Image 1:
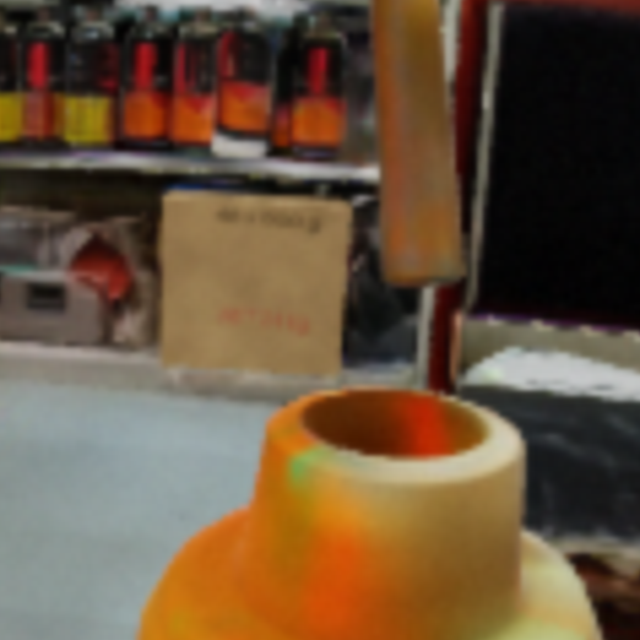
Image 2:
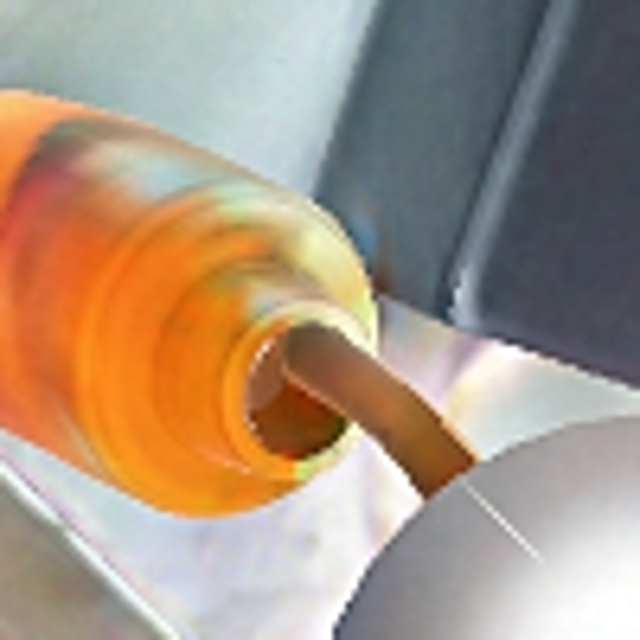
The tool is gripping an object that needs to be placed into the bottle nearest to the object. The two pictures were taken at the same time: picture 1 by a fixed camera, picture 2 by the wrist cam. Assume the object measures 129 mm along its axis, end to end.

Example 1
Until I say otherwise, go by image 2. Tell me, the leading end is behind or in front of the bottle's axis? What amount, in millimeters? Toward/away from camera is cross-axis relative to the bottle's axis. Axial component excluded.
7.2 mm in front

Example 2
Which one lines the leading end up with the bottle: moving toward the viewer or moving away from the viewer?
away

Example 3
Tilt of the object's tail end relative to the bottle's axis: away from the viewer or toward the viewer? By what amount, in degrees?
14° toward

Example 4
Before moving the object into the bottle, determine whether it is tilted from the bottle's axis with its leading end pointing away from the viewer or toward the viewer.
away

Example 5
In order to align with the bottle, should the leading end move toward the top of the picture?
no

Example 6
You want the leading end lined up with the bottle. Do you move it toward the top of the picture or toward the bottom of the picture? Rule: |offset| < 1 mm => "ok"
down

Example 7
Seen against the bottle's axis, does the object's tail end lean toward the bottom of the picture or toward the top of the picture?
down

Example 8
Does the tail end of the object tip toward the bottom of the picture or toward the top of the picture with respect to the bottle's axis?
down
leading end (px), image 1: x=425, y=287
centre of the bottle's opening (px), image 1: x=395, y=422
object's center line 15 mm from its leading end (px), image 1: x=405, y=111
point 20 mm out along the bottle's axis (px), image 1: x=418, y=171
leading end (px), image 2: x=308, y=351
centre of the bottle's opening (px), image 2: x=304, y=392
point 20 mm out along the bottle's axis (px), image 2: x=396, y=437
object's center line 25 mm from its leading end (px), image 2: x=366, y=411
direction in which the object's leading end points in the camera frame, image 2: [-0.20, -0.36, 0.91]
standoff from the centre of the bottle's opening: 9.2 mm
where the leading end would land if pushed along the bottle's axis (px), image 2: x=269, y=333
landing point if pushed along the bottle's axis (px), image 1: x=415, y=389
